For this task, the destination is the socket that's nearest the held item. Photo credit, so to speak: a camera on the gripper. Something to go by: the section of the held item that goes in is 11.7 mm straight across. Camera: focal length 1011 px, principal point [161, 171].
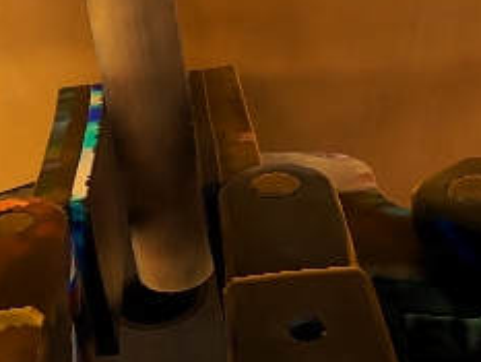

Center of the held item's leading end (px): [176, 272]
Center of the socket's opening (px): [158, 296]
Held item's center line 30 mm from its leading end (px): [146, 90]
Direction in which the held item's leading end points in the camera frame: [0.15, 0.88, 0.46]
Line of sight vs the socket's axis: 54°
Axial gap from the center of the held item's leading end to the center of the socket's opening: 3.8 mm
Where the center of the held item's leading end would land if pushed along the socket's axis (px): [181, 291]
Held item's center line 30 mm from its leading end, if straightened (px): [134, 95]

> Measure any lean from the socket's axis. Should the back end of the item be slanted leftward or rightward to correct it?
It should be slanted leftward.

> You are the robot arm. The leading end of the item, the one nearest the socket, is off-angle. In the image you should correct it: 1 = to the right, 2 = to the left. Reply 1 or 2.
1

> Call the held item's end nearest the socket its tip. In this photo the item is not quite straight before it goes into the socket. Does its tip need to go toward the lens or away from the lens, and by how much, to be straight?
Away from the lens, 2°

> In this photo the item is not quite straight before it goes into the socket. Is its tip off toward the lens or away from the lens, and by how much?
Toward the lens, 2°

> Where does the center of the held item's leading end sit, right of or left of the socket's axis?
Right

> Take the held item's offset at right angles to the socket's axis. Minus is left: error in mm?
3.6 mm
